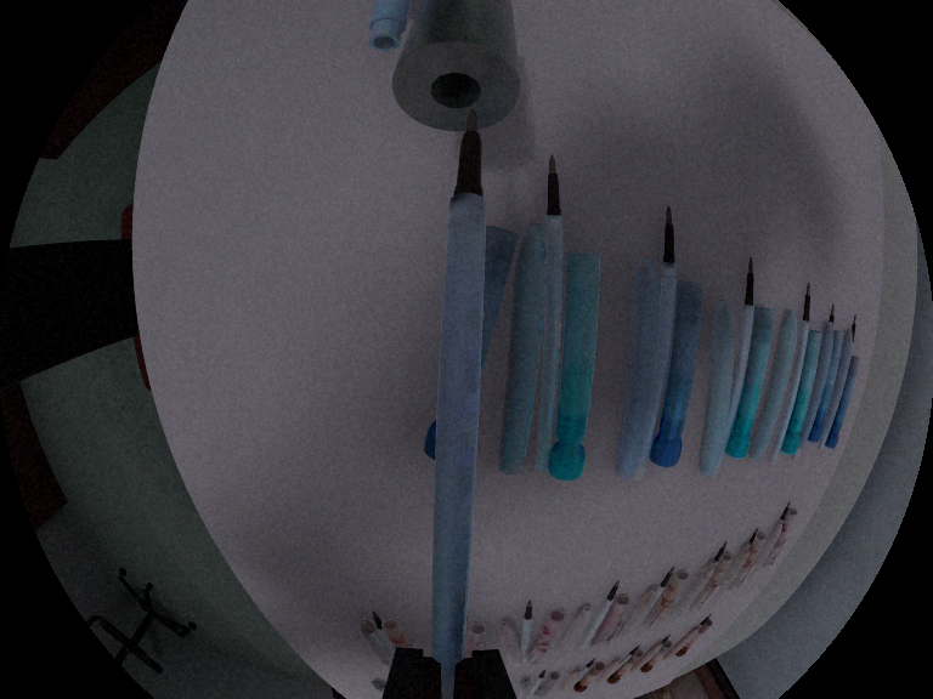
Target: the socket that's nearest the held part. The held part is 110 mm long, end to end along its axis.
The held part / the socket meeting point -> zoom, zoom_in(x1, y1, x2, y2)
zoom_in(360, 50, 550, 240)
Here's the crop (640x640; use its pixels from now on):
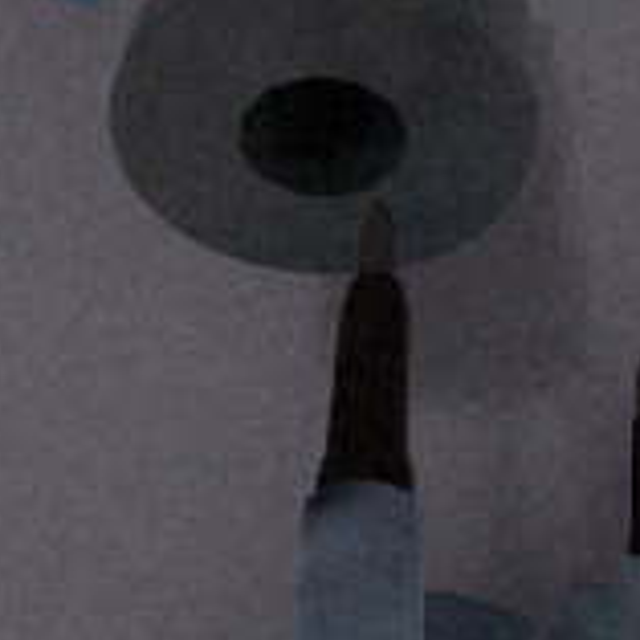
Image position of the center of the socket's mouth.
(322, 139)
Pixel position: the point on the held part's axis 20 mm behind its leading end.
(364, 494)
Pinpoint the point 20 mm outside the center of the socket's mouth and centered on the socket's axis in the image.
(292, 409)
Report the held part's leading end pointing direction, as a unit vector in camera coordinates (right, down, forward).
[0.05, -0.99, 0.10]
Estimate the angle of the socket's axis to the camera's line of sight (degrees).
38°
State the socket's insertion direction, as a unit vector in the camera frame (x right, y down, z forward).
[0.05, -0.99, 0.11]
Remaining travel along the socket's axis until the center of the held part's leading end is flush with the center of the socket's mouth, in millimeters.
3.1 mm
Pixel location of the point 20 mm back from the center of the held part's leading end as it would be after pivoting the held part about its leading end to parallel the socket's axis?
(362, 492)
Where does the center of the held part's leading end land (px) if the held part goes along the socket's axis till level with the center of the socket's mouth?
(382, 168)
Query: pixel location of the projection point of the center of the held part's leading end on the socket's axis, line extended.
(318, 173)
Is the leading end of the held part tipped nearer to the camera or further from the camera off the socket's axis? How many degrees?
nearer, 1°
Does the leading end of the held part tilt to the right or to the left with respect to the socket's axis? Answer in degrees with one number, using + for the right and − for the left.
0
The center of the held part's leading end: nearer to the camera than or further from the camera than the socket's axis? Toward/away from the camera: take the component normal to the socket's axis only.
further
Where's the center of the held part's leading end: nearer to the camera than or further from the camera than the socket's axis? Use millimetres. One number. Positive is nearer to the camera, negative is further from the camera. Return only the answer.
-1.9
